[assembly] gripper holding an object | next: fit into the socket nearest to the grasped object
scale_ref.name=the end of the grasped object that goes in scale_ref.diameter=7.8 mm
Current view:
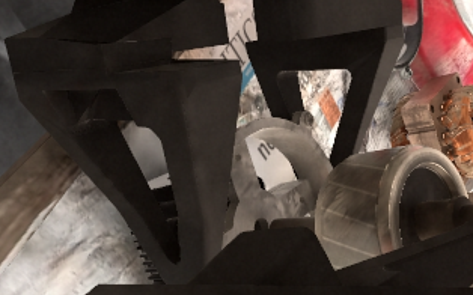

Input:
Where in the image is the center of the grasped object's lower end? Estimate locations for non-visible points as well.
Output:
(277, 229)
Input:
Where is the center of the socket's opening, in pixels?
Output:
(261, 228)
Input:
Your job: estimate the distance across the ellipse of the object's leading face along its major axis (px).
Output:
21 px
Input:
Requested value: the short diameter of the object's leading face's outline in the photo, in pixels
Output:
16 px
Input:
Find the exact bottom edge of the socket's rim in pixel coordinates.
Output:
(262, 239)
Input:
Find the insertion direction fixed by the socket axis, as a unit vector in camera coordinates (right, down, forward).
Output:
[-0.81, 0.11, 0.57]
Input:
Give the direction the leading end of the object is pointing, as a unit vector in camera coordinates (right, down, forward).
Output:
[-0.71, 0.11, 0.69]
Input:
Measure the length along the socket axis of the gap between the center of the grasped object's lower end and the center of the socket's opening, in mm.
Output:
4 mm
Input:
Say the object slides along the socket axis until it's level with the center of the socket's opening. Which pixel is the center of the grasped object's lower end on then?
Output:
(268, 229)
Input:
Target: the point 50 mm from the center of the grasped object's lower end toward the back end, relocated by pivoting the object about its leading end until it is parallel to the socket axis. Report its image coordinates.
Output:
(397, 221)
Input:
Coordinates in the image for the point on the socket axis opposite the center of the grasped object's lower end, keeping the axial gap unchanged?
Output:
(270, 228)
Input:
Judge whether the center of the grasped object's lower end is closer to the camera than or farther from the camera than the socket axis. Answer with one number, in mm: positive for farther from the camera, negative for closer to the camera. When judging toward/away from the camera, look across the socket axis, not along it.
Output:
4
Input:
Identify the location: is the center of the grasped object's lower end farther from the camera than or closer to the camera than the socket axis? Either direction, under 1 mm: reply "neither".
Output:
Farther
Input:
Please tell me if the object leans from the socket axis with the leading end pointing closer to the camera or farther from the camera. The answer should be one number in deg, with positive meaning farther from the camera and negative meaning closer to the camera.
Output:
9
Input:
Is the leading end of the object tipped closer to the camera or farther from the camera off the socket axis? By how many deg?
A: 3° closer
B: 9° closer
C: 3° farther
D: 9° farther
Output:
D
